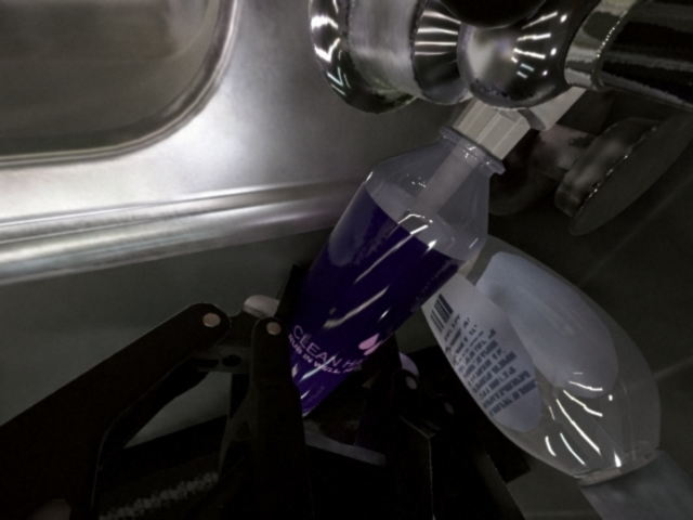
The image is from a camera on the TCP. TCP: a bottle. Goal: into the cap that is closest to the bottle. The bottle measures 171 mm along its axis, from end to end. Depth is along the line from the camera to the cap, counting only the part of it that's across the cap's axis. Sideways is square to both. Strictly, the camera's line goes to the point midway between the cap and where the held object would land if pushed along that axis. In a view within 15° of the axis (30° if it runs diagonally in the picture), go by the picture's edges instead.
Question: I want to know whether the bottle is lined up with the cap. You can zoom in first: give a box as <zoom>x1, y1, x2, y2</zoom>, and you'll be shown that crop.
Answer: <zoom>340, 40, 570, 270</zoom>
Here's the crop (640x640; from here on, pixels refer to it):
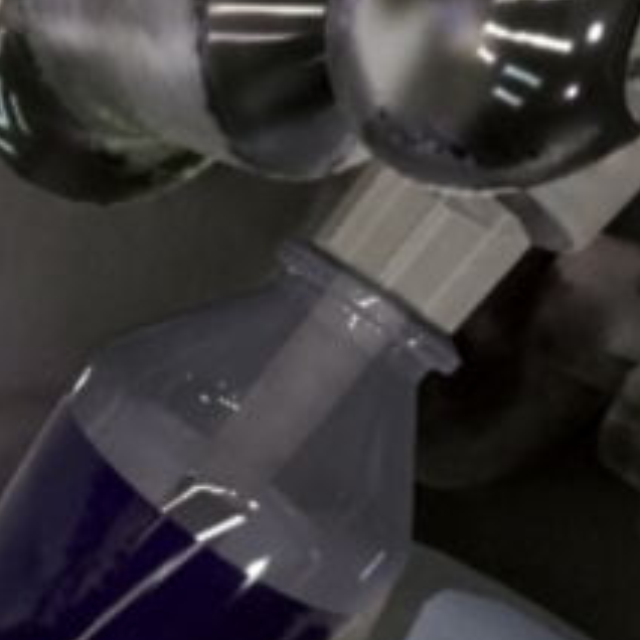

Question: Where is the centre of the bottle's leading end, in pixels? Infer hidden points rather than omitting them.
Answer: (454, 194)

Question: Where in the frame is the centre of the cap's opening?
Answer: (474, 185)

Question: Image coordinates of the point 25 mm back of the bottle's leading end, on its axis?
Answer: (289, 399)

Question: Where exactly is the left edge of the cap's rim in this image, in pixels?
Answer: (393, 129)

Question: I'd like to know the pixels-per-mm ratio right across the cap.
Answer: 10.0

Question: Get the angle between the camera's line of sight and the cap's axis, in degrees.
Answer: 80

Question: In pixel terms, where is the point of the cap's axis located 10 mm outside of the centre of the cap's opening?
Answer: (397, 277)

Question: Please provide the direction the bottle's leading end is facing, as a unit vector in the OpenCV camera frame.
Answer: [0.50, -0.70, -0.51]

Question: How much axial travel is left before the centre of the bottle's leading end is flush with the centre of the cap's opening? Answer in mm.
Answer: 1.2 mm

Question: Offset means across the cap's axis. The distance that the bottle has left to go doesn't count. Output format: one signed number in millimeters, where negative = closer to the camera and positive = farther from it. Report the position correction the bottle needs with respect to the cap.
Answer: -2.0

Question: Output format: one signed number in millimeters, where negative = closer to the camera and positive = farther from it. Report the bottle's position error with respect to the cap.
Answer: 2.0

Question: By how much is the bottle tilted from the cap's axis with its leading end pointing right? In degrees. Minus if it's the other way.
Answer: -1
